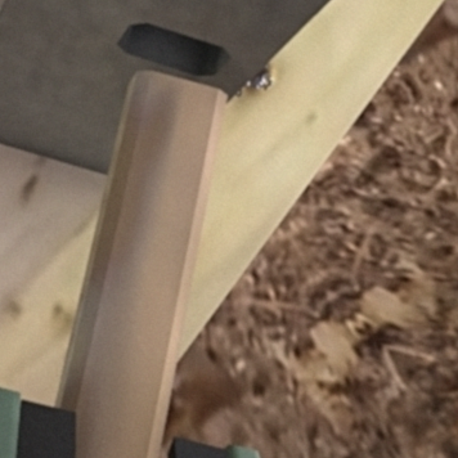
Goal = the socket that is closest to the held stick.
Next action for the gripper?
Swing the held stick's tail end 5 degrees toward the viewer, pivoting on its leading end. Twist it 3 degrees clockwise, as seen from its tail end. Move the held stick 2.1 mm to the left. Then push it straight in.
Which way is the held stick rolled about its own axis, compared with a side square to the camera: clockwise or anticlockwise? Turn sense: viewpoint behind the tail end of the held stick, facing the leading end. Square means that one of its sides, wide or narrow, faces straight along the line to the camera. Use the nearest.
clockwise
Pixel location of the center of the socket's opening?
x=173, y=50
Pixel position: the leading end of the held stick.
x=177, y=89
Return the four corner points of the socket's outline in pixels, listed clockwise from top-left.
x=133, y=18, x=236, y=51, x=210, y=80, x=112, y=49
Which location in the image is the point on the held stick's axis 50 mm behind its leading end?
x=107, y=423
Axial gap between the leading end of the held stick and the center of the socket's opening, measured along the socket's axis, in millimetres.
6.4 mm
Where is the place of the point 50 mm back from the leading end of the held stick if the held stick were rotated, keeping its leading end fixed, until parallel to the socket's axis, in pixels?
x=106, y=419
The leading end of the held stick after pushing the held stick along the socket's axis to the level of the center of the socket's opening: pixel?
x=185, y=53
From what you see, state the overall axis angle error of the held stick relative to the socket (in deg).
5 degrees
